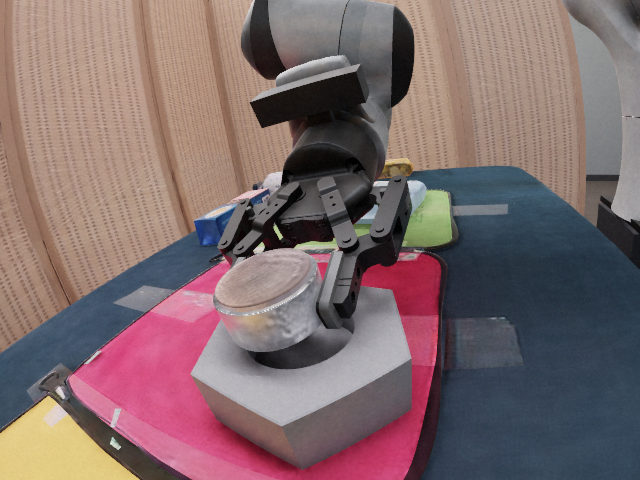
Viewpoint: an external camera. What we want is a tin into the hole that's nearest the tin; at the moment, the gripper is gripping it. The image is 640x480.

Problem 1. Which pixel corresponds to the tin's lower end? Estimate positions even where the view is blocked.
(278, 314)
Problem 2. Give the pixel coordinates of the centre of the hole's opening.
(299, 331)
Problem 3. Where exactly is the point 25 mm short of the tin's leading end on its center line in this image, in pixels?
(263, 278)
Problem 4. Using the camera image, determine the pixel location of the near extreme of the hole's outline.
(310, 365)
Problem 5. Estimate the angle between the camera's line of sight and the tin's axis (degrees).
55 degrees
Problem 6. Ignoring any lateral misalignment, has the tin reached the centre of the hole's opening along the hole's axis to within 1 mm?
no
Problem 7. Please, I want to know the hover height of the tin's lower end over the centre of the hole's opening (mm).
12 mm
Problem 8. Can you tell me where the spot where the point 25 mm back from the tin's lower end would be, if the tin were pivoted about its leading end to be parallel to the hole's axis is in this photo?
(267, 275)
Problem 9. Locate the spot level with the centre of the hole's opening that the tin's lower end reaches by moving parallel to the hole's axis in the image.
(283, 331)
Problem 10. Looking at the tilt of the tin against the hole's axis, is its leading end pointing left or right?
right
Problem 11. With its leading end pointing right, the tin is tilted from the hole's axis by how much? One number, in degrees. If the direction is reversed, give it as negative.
6
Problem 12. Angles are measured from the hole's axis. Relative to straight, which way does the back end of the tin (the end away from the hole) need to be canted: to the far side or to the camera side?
Far side
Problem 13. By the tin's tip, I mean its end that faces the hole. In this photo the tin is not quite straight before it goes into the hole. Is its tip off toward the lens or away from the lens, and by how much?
Away from the lens, 4°
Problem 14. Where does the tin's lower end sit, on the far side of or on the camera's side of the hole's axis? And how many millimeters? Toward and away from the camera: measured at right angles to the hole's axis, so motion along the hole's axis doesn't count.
far side, 4 mm
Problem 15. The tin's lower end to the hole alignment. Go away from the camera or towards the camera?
towards
